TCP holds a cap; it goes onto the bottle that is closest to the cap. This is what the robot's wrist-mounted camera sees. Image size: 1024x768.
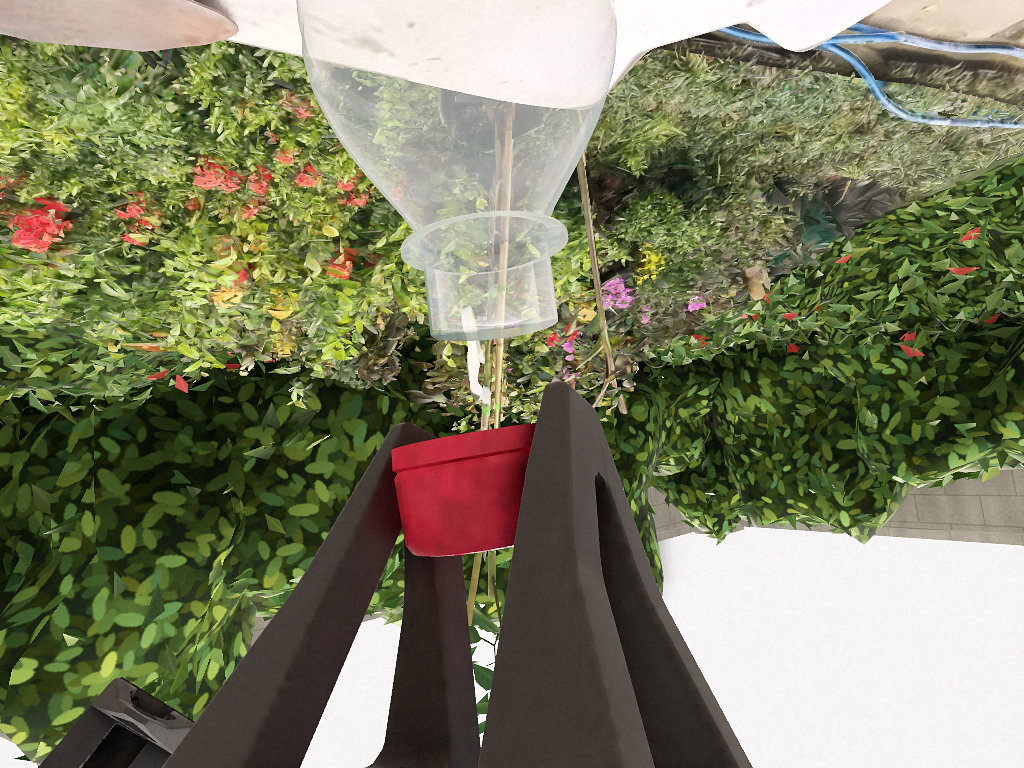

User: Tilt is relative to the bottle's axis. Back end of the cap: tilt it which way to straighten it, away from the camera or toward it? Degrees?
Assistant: Away from the camera, 2°
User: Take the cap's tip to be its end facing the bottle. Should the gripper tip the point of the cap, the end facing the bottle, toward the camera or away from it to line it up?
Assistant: Toward the camera
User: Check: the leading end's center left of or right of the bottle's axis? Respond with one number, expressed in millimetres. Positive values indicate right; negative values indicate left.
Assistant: -5
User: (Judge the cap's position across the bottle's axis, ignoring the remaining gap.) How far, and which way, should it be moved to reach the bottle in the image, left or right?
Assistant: 5 mm right
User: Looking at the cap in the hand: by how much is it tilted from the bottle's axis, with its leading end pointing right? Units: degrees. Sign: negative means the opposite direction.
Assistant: -3
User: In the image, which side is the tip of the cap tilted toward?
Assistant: Left
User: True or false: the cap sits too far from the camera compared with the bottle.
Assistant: False
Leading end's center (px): (481,436)
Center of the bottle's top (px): (494,328)
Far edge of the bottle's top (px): (494,339)
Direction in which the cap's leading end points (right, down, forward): [-0.17, -0.98, 0.13]
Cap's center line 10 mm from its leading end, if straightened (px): (487,492)
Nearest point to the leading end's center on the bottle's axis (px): (506,433)
